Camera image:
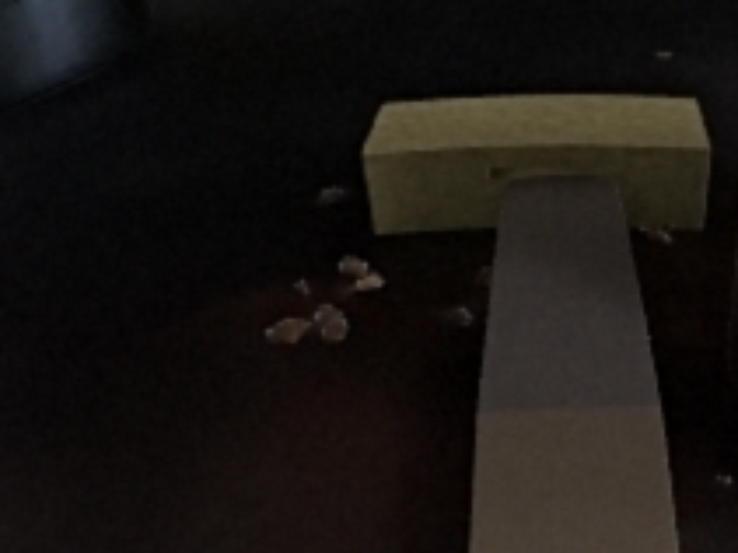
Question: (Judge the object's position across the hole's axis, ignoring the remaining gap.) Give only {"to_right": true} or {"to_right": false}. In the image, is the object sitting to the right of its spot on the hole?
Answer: {"to_right": true}

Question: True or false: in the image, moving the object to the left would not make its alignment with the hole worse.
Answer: True

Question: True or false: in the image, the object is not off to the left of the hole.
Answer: True

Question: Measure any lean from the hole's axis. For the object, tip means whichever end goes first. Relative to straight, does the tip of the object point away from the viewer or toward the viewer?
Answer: away

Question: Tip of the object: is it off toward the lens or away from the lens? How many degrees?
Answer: Away from the lens, 4.9°

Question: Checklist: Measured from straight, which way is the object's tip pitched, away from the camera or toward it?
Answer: The tip is pitched 4.9° away from the camera.
